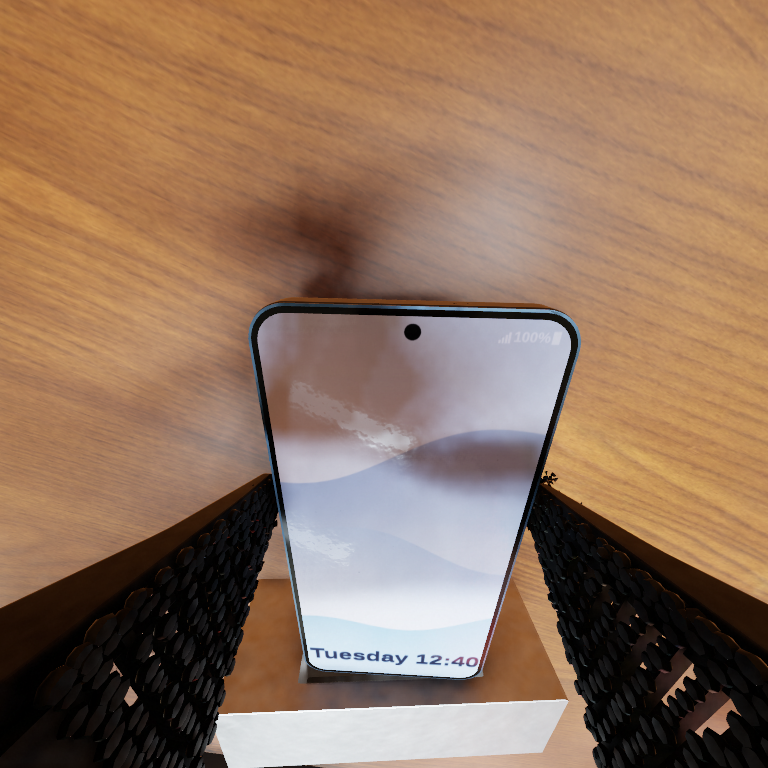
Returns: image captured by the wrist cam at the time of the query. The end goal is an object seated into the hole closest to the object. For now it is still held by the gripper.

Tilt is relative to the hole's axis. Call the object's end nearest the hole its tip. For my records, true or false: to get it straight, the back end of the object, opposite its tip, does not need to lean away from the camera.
False

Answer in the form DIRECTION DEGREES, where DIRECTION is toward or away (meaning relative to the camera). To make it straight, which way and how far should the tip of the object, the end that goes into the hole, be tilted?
toward 2

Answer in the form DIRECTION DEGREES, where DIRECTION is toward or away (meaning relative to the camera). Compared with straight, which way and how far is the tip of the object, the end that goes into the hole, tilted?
away 2

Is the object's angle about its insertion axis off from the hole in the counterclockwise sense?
No.

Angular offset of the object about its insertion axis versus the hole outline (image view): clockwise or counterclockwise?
clockwise

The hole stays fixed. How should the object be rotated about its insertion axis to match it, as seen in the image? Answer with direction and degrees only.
counterclockwise 5 degrees

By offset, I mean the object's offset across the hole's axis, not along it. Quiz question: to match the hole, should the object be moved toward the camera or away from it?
Away from it

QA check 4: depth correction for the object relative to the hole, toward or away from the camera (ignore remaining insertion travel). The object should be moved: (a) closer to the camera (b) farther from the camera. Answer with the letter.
b

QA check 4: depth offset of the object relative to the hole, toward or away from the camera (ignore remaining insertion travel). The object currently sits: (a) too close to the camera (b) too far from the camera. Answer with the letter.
a
